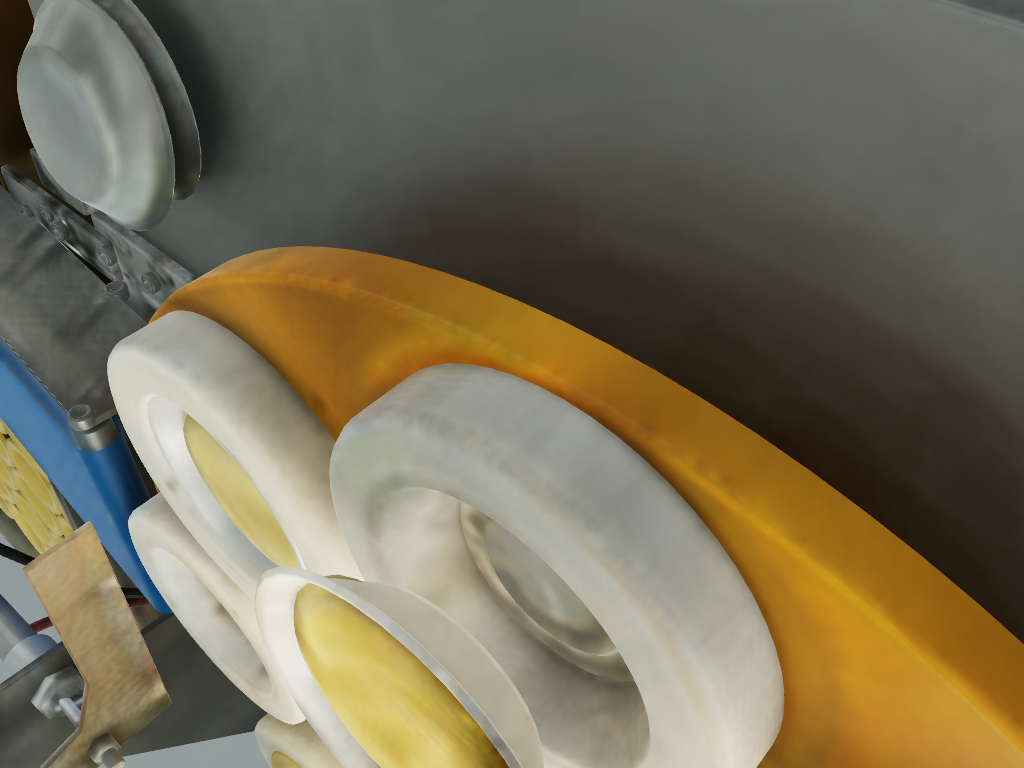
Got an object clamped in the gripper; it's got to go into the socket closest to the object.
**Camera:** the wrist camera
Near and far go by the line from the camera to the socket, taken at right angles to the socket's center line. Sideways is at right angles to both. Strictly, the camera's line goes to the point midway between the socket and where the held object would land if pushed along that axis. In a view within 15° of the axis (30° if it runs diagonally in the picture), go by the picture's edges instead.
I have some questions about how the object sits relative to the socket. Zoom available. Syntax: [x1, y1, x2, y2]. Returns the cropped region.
[220, 308, 680, 768]
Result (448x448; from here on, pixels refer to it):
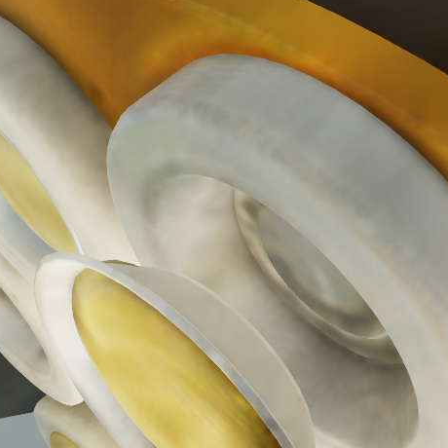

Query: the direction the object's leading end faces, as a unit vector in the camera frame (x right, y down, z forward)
[0.63, -0.51, 0.58]

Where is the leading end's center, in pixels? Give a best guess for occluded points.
[220, 363]

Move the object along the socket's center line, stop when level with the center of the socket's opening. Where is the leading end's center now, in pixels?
[272, 312]

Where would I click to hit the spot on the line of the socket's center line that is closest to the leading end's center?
[224, 369]

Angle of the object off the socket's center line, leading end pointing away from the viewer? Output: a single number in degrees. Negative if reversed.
3

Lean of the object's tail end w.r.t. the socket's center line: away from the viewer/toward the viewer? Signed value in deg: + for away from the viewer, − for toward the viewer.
-3

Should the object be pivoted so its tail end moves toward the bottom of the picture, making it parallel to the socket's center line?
No

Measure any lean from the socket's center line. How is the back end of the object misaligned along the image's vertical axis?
Tilted down

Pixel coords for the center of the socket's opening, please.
[276, 318]

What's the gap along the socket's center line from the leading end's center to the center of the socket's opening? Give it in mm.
15 mm

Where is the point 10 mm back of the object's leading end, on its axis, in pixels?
[184, 399]
